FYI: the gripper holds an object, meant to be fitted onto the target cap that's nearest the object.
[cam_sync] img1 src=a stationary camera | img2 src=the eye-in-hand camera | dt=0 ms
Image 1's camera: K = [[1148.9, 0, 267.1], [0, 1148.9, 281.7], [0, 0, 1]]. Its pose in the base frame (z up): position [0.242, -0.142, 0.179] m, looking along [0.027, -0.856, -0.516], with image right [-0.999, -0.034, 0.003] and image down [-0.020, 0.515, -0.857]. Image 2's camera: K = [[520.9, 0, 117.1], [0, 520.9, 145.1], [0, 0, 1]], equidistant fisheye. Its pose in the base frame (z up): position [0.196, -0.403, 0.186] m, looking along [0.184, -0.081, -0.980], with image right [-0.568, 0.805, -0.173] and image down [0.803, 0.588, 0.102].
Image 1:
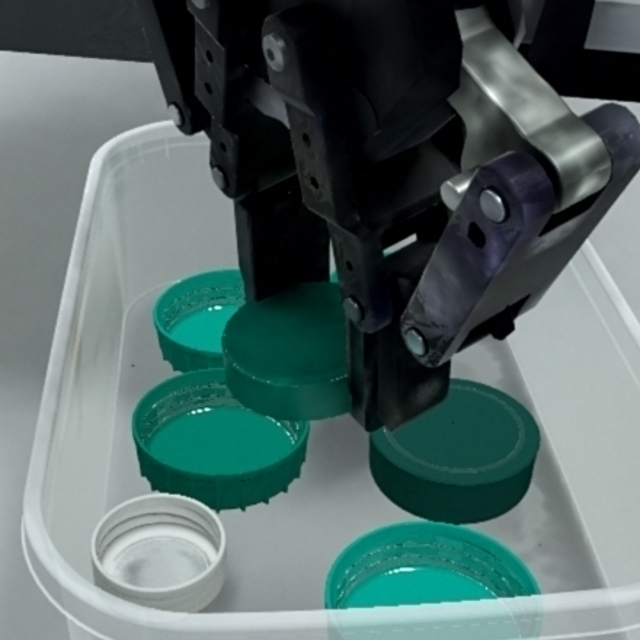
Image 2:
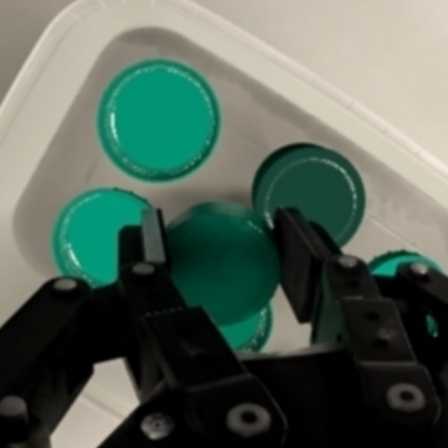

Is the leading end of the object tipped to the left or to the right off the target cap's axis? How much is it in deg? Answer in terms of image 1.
Right, 7 degrees
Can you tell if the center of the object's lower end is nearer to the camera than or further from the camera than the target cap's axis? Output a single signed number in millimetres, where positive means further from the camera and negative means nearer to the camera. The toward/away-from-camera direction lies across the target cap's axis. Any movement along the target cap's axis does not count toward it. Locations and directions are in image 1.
15.0
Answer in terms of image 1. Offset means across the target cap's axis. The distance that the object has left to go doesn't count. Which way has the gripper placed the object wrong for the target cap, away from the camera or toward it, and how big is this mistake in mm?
Away from the camera, 15.0 mm.
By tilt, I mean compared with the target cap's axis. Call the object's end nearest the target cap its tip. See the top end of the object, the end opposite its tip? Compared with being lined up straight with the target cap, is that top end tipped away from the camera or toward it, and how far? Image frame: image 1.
Toward the camera, 3 degrees.
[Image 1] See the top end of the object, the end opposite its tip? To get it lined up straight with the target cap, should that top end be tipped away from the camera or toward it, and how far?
Away from the camera, 3 degrees.
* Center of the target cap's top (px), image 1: x=221, y=417
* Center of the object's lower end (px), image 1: x=311, y=364
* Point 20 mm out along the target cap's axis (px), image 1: x=219, y=345
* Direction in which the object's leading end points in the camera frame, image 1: [0.12, 0.82, 0.56]
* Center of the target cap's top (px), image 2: x=215, y=324
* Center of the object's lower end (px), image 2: x=217, y=259
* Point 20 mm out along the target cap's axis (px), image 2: x=216, y=350
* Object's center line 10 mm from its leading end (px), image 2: x=217, y=273
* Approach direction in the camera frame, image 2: [0.17, -0.10, 0.98]
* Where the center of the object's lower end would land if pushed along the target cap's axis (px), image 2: x=217, y=255
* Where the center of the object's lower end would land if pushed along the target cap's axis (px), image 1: x=311, y=379
